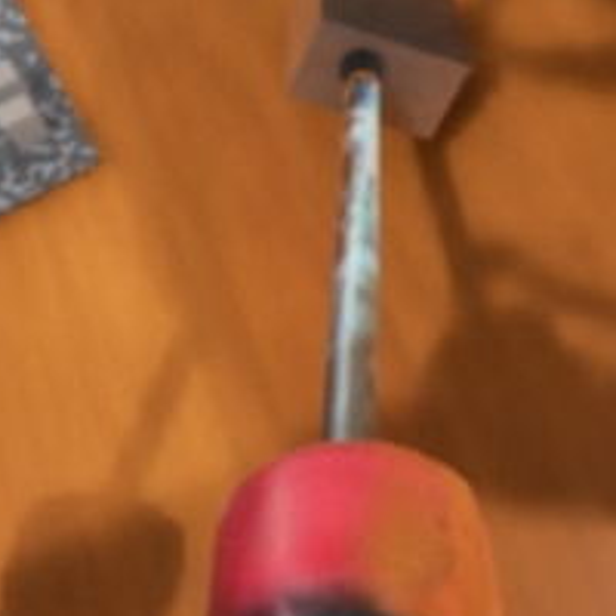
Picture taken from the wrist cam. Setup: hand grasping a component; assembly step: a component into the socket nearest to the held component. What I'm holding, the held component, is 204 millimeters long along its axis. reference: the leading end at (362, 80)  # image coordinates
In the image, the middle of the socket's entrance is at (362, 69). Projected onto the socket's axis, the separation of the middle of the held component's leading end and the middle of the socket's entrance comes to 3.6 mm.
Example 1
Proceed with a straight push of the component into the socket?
Not yet. Swing the component's tail end 4° farther from the camera, pivoting on its leading end. Then guide it straight in.
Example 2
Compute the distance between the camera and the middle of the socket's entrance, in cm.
18.5 cm
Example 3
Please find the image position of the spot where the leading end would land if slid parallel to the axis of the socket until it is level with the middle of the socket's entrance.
(361, 70)
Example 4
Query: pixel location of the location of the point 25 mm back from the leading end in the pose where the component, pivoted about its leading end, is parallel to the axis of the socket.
(368, 158)
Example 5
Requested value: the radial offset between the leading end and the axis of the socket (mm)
0.4
